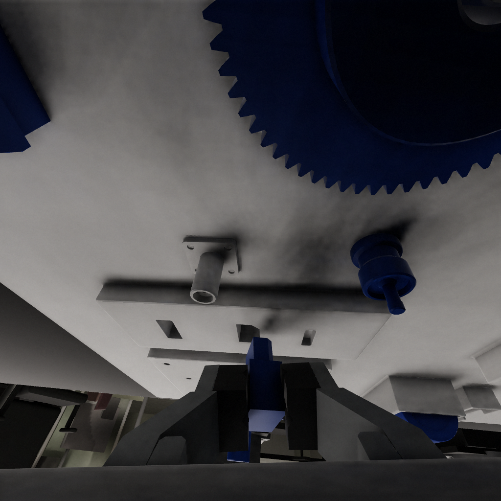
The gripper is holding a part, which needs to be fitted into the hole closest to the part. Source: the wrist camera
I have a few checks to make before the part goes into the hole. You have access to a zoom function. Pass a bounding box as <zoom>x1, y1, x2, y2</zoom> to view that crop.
<zoom>190, 270, 360, 440</zoom>
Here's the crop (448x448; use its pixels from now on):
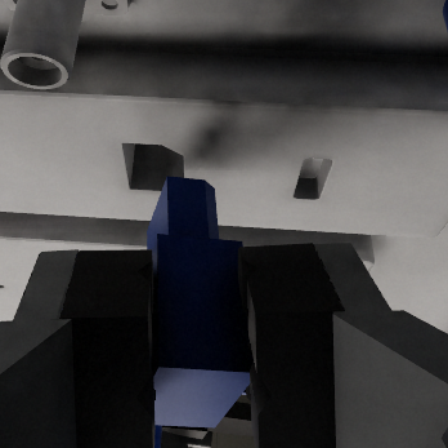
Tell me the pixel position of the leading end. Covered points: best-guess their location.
(181, 206)
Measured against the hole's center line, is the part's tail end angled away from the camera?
No
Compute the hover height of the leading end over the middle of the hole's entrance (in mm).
8 mm
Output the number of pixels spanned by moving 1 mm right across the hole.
5.7
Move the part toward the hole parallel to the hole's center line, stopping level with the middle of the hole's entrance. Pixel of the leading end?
(183, 161)
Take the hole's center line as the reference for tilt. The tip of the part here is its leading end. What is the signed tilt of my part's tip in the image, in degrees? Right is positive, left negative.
-5°
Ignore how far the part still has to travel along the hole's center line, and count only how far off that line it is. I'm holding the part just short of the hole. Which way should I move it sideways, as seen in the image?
Left.
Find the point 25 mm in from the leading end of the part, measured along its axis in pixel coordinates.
(188, 387)
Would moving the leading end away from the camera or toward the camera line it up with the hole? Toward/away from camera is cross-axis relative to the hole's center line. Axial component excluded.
Away
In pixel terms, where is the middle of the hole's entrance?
(154, 169)
